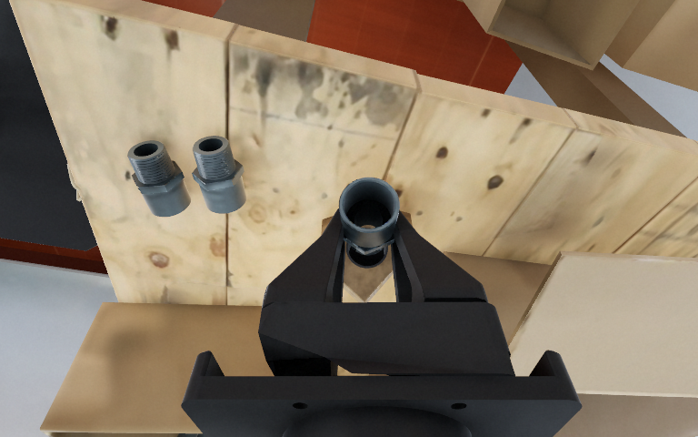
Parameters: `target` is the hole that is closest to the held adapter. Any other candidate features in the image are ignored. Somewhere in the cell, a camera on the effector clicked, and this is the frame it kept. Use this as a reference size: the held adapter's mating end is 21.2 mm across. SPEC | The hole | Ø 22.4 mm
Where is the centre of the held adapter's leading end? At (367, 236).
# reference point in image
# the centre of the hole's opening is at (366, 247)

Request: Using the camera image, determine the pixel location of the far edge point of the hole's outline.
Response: (368, 229)
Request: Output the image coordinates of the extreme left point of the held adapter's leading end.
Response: (348, 235)
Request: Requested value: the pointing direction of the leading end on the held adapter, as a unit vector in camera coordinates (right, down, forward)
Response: [0.03, 0.37, 0.93]
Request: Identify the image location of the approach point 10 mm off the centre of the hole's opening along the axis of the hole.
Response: (367, 242)
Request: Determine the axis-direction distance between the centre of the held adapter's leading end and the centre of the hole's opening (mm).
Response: 29.2
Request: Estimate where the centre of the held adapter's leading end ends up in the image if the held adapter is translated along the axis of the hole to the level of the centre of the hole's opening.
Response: (366, 252)
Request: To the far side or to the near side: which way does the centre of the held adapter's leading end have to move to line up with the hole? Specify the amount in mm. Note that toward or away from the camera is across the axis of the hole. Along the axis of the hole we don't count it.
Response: 2.7 mm to the far side
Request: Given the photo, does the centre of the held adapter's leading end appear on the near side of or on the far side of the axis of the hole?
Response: Near side
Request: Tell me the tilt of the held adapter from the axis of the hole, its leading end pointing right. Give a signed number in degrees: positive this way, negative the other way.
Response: 0.7
